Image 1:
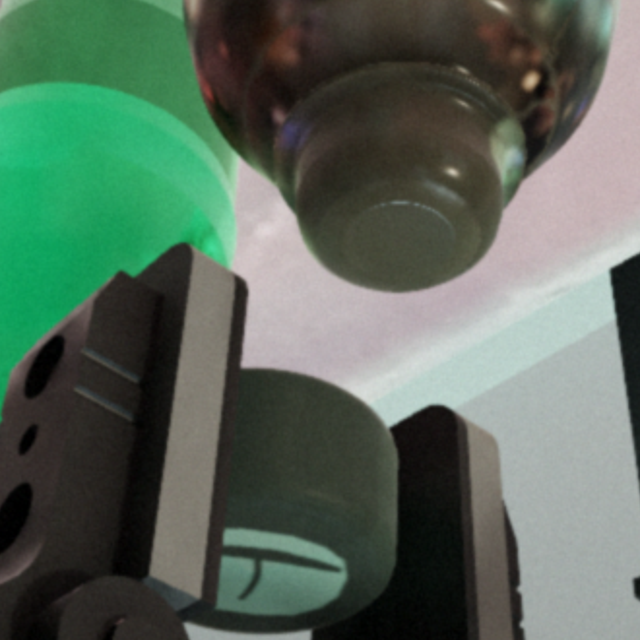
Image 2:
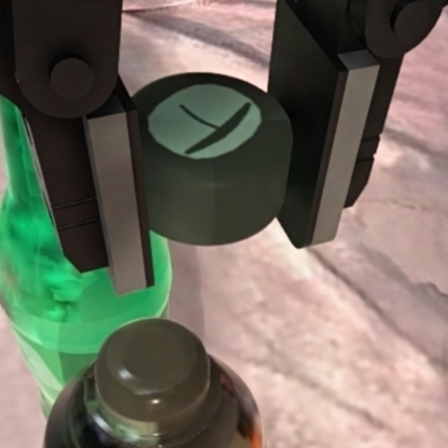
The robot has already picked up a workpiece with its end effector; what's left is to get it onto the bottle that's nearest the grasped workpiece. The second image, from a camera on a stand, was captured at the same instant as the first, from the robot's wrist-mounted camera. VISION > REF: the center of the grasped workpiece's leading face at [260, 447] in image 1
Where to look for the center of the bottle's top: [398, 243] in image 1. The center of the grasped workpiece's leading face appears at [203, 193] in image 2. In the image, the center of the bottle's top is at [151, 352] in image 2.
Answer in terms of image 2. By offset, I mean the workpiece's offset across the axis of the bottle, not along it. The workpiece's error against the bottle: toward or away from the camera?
Away
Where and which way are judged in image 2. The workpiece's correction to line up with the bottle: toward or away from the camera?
Toward
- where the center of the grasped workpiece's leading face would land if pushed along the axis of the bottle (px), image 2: [201, 313]
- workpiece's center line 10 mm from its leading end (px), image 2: [204, 147]
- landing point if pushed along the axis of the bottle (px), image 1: [278, 213]
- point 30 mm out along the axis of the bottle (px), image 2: [142, 255]
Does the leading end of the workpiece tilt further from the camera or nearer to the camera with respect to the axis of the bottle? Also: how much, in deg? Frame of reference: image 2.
0.6° further
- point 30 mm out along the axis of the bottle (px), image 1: [398, 439]
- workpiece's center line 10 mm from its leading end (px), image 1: [255, 528]
